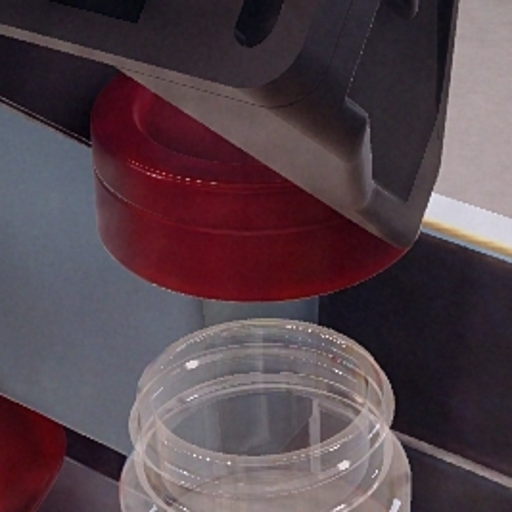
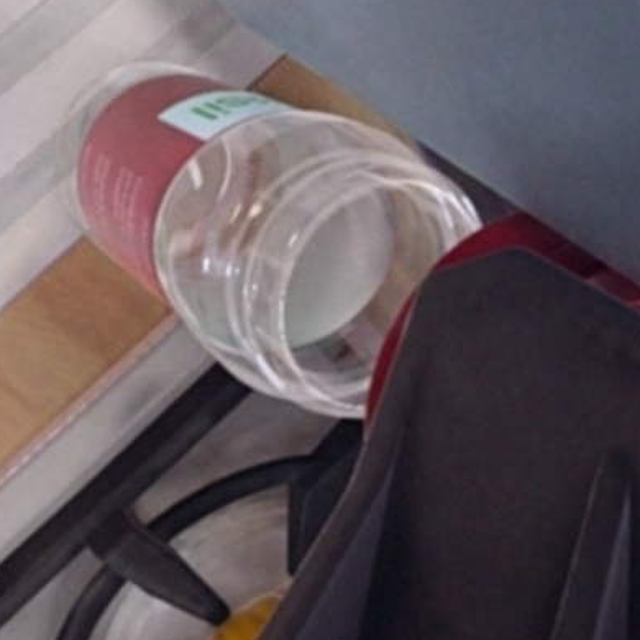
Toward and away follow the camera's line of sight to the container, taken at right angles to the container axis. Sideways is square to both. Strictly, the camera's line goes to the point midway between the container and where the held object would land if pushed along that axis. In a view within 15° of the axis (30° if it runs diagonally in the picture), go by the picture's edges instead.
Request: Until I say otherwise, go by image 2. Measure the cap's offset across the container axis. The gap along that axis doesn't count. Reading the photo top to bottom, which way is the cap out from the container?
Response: Toward the bottom
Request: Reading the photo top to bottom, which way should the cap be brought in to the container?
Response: Toward the top
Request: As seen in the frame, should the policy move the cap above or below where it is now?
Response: Above
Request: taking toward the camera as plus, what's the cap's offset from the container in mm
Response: -1.7 mm
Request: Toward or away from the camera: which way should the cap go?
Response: Toward the camera
